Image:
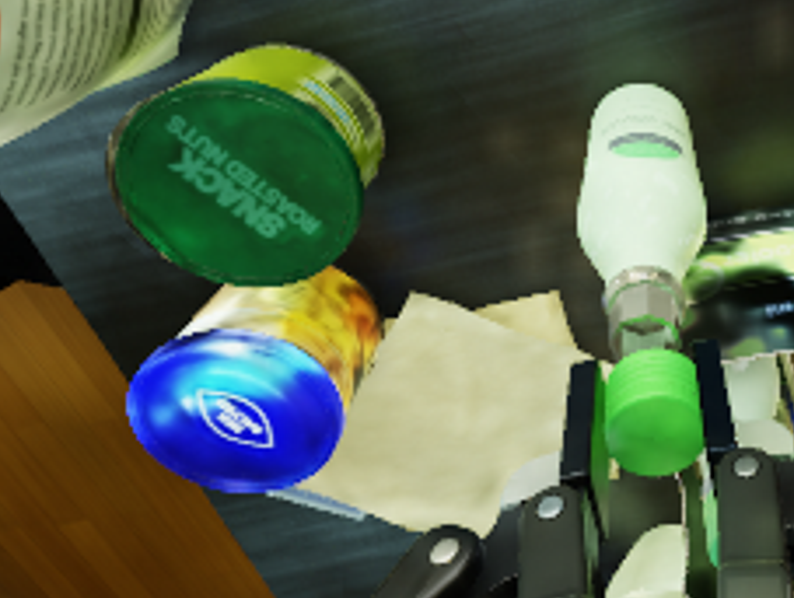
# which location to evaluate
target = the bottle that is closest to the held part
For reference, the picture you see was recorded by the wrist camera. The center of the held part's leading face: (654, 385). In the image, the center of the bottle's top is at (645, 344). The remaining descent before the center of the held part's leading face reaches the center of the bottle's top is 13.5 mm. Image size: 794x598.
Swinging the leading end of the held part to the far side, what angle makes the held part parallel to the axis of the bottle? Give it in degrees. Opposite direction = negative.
-1

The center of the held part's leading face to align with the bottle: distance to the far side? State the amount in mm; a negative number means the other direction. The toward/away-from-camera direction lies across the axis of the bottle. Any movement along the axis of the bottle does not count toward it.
-2.2

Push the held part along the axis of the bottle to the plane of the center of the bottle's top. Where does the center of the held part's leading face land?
(653, 350)

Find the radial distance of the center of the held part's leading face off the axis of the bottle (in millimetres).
3.1 mm

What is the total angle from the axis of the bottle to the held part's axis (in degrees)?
1°
